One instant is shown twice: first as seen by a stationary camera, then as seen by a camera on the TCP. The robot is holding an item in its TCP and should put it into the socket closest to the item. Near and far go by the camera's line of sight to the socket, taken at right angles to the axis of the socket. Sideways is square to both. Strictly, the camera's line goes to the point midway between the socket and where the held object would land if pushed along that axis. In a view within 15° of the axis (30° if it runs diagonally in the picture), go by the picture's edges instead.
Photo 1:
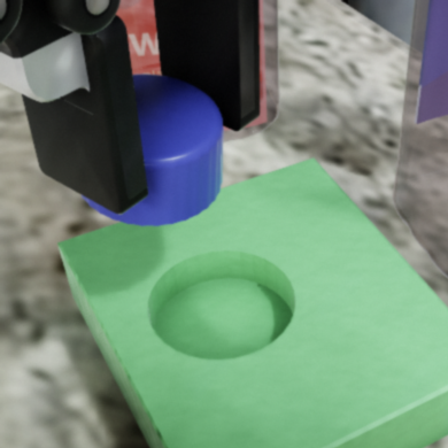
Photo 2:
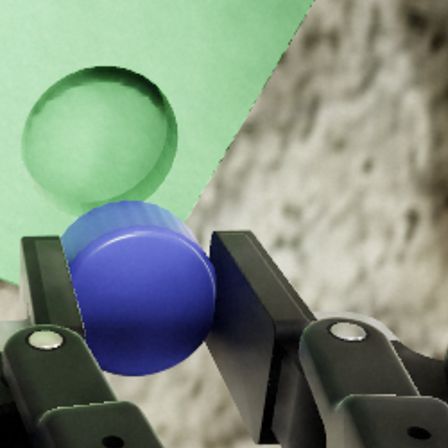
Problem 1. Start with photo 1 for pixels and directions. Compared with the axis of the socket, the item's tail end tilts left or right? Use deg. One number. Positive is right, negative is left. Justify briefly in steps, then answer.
Leading end at (150, 175)
10 mm back along its center line: (149, 139)
If it were straight, that would be at (144, 138)
The difference has a component of 5.1 px right
At about 4.92 px/mm, that's 5.1 / 4.92 = 1.0 mm
Its tail end leans asin(1.0 / 10) = 6° that way, so its leading end points left
Answer: 6
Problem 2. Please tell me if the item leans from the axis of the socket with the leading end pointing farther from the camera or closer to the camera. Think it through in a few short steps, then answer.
If it were straight, the item would be seen about 51° from end-on
It's seen about 48° from end-on
Its tail end leans 51 - 48 = 3° closer to the camera, so its leading end points farther from the camera
Answer: Farther
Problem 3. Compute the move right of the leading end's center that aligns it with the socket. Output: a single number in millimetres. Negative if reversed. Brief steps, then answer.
Leading end at (150, 175), socket at (222, 301)
Gap along the axis ≈ 30.5 mm
Pushed straight in, it lands at (166, 273)
Its miss has a component of 51.5 px left
Scale that way ≈ 4.23 px/mm
Offset = 51.5 / 4.23 = 12.2 mm
Answer: 12.2
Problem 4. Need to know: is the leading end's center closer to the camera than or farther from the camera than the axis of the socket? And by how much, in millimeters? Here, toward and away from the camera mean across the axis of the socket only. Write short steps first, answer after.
Photo 1: leading end at (150, 175), socket at (222, 301)
Photo 2: leading end at (125, 275), socket at (99, 145)
Let g be the gap along the axis, d the offset away from photo 1's camera, and s the offset to the right in photo 1
s ≈ -12.2 mm
In photo 1 it looks 28.9 mm out along the axis: 0.67 g + 0.74 d + 0.03 s = 28.9
In photo 2 it looks -7.7 mm across the axis (right is positive): -0.96 d - 0.3 s = -7.7
Solving: g = 30.6 mm, d = 11.8 mm
Answer: Farther, 11.8 mm
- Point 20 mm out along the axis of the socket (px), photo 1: (216, 241)
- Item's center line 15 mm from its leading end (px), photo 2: (138, 302)
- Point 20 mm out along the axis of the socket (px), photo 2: (116, 176)
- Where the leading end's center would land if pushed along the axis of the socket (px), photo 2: (99, 216)
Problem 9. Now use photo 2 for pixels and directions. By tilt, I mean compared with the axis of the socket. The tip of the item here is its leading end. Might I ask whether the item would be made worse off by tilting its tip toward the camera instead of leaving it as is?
No
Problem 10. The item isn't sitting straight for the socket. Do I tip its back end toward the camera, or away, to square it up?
Away
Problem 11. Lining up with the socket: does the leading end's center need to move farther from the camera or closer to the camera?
Closer
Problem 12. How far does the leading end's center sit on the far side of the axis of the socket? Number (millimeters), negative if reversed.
15.5
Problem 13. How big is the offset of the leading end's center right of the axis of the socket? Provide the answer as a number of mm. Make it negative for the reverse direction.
-7.0
